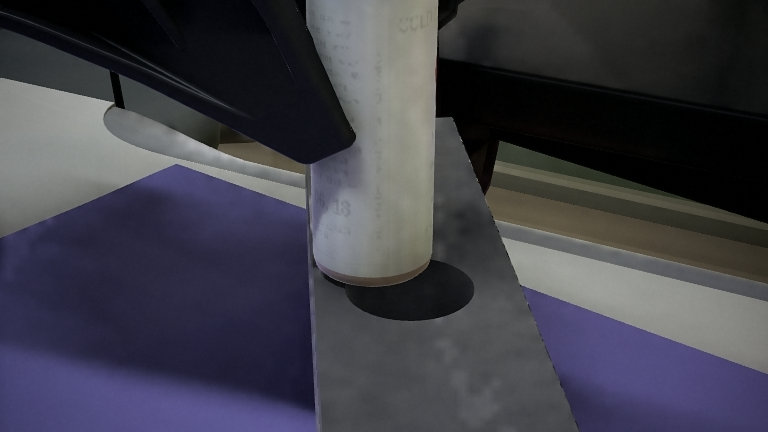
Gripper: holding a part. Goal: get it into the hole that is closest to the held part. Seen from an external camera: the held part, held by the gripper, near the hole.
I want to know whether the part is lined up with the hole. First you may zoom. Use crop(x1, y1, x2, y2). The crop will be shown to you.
crop(200, 0, 620, 420)
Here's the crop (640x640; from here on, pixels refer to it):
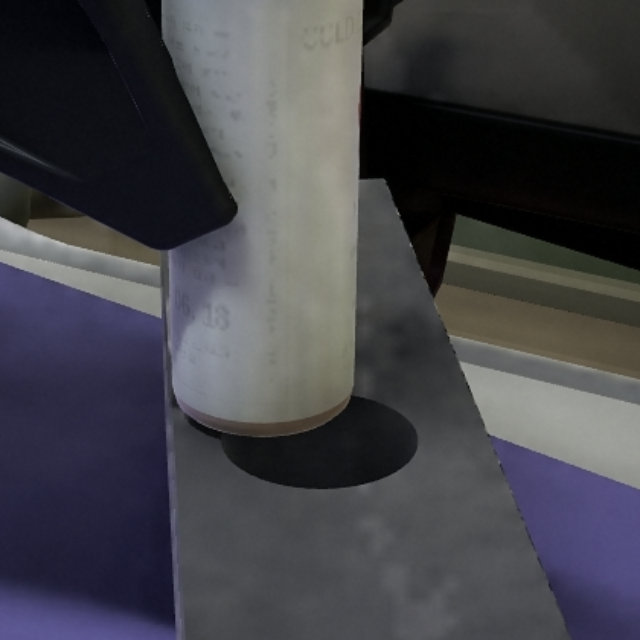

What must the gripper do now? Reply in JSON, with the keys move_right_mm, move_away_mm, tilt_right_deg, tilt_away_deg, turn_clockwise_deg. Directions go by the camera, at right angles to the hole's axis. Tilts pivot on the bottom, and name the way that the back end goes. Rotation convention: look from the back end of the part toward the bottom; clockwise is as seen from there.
{"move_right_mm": 7.3, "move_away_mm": -9.3, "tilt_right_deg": 0, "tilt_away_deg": 0, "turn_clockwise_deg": 0}
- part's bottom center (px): [263, 398]
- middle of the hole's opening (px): [319, 438]
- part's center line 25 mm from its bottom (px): [262, 223]
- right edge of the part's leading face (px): [351, 399]
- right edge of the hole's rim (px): [418, 438]
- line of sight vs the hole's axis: 61°
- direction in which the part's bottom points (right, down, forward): [0.00, 0.90, 0.43]

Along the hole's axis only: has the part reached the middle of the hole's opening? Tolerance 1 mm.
yes
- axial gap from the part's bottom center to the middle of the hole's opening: 0.7 mm
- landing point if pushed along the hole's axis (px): [263, 403]
